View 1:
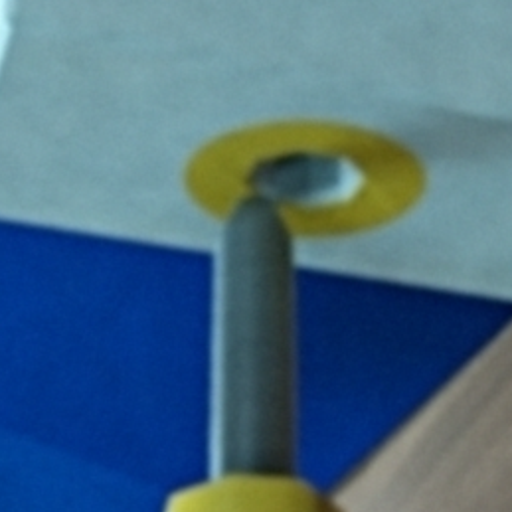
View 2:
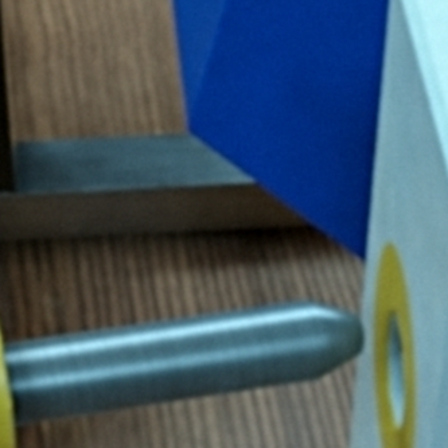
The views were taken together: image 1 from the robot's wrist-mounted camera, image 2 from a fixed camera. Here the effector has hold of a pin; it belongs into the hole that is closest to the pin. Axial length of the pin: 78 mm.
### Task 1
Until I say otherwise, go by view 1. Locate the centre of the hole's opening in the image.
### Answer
[304, 182]
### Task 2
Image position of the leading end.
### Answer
[255, 204]
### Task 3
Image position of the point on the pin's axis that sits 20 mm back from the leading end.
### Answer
[254, 367]
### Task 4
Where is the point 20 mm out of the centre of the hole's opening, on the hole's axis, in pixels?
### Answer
[302, 355]
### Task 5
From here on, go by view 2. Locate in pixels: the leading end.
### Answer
[359, 333]
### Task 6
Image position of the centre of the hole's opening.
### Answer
[393, 369]
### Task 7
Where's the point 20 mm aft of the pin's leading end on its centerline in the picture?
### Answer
[163, 362]
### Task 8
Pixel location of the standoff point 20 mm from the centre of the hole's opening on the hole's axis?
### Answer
[197, 380]
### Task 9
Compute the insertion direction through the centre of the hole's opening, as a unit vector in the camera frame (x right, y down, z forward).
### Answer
[1.00, -0.05, 0.01]
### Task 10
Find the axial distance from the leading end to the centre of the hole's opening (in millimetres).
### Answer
4 mm
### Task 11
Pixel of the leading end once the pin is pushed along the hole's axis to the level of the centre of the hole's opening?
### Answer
[398, 331]
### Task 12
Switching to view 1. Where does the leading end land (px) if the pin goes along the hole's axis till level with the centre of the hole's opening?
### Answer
[256, 173]
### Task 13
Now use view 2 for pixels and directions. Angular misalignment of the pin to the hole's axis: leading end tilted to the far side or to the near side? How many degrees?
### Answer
Far side, 7 degrees
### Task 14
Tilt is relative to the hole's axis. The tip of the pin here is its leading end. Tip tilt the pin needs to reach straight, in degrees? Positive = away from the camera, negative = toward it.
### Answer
-7°
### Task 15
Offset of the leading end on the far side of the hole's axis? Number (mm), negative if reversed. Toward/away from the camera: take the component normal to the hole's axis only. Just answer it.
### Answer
-4
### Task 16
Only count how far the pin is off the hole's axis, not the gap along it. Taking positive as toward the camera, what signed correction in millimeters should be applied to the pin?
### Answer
-4 mm
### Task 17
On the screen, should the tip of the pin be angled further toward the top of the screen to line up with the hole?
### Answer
No
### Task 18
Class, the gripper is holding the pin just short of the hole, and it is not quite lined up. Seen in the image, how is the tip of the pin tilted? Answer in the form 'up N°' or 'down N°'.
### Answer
up 5°
